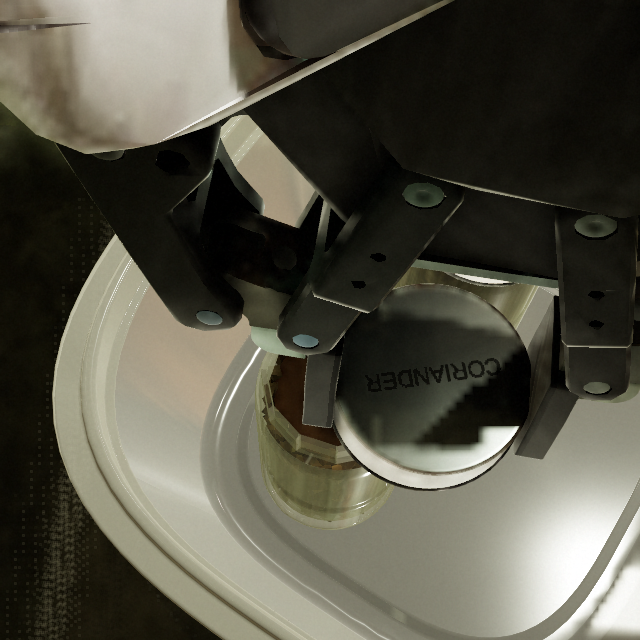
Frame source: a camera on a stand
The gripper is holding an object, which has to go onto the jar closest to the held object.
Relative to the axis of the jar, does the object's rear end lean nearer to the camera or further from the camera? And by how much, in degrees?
1° nearer
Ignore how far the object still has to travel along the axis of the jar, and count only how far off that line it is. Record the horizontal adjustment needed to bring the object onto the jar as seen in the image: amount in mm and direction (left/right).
20 mm left
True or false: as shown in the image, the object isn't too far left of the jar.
True
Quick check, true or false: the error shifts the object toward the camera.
True
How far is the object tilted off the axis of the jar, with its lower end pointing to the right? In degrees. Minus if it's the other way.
-1
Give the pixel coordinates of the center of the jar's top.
(341, 373)
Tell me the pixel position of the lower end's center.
(424, 394)
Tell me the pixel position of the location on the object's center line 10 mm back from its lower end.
(430, 381)
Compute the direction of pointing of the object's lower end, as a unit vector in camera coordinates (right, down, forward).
[-0.03, 0.36, 0.93]
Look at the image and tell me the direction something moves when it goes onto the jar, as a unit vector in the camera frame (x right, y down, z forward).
[-0.03, 0.38, 0.93]
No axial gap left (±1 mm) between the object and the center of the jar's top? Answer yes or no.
No
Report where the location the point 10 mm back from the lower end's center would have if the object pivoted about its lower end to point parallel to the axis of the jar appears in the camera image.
(429, 380)
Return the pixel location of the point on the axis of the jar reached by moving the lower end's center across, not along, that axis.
(342, 363)
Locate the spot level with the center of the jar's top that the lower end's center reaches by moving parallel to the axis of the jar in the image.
(420, 404)
